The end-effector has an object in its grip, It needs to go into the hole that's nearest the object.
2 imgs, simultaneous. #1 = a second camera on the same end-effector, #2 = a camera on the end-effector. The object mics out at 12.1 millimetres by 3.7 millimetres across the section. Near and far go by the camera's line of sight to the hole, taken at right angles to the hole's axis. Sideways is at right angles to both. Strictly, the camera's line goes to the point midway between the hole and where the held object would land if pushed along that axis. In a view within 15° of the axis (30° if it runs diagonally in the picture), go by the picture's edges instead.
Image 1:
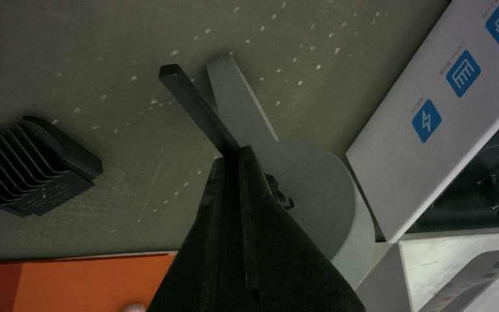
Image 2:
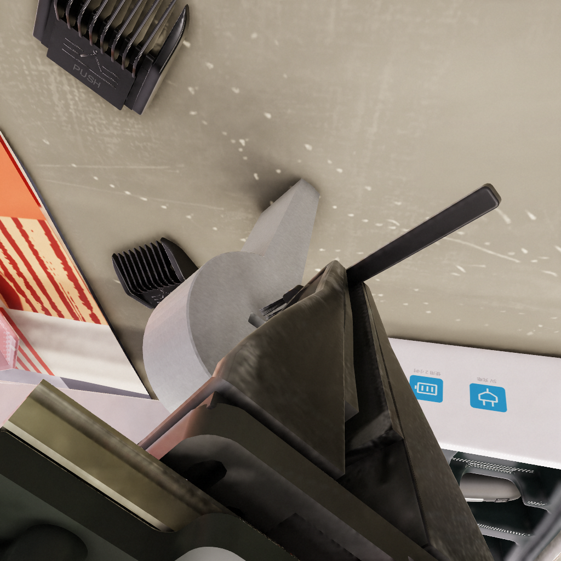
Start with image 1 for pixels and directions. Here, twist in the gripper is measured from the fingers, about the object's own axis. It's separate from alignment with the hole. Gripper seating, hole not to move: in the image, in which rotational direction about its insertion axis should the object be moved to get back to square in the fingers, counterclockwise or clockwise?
Counterclockwise
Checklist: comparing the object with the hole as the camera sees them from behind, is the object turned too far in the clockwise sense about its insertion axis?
Yes
